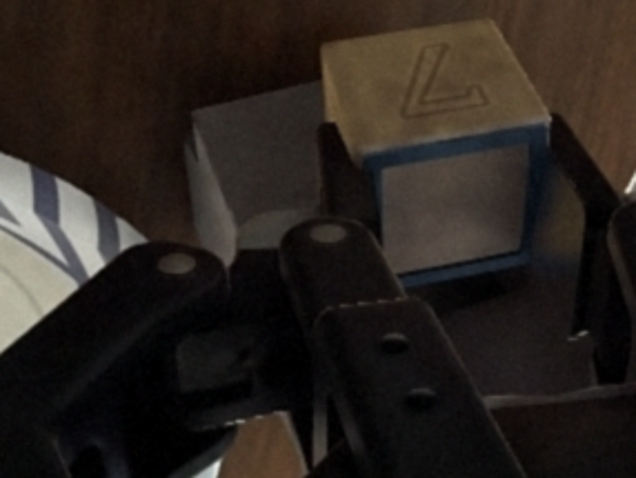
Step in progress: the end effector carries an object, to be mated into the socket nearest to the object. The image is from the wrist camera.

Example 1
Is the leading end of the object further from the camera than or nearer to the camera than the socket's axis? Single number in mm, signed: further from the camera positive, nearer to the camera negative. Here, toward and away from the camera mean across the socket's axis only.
0

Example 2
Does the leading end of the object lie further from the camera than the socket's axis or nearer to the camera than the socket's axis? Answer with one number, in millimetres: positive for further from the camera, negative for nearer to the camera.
0

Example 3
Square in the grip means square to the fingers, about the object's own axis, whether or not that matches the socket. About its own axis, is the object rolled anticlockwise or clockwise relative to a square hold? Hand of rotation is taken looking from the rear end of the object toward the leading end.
anticlockwise

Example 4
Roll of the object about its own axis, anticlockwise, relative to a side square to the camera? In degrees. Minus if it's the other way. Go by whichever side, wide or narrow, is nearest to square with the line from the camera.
16

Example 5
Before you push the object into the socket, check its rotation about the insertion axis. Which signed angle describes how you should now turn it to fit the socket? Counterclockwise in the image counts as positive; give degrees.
+8°

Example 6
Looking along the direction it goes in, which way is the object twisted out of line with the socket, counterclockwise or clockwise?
It's twisted 8° clockwise out of line.

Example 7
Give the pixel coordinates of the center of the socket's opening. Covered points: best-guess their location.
[410, 248]

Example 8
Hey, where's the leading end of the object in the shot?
[430, 221]

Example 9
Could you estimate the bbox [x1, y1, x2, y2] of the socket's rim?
[295, 169, 534, 340]

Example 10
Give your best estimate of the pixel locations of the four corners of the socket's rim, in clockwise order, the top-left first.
[295, 213], [457, 169], [534, 284], [354, 340]

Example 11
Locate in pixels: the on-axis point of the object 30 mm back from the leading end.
[432, 79]

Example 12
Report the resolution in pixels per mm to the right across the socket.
5.6

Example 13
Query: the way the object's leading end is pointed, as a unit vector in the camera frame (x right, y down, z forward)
[0.08, 0.85, 0.52]

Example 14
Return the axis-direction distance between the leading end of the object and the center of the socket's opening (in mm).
7 mm

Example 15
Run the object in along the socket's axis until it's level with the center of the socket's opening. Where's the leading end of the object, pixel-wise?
[429, 250]
